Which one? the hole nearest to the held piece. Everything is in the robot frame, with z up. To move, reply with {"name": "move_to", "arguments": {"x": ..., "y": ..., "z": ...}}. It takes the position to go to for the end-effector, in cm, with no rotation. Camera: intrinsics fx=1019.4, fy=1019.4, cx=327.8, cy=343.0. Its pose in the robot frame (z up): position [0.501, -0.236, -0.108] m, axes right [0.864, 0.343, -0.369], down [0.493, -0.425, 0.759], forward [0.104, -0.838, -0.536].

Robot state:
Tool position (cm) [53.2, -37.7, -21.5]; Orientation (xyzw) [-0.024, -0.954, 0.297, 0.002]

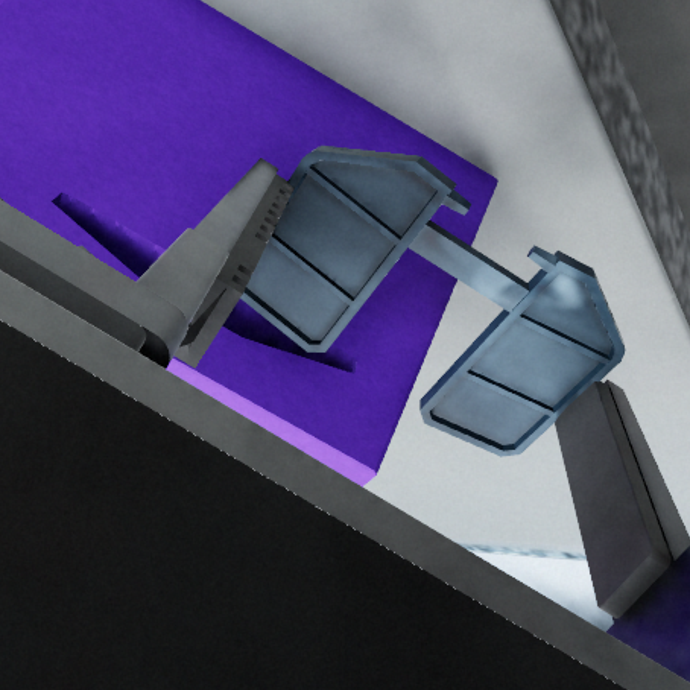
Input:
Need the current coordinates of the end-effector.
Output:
[53.2, -37.7, -21.5]
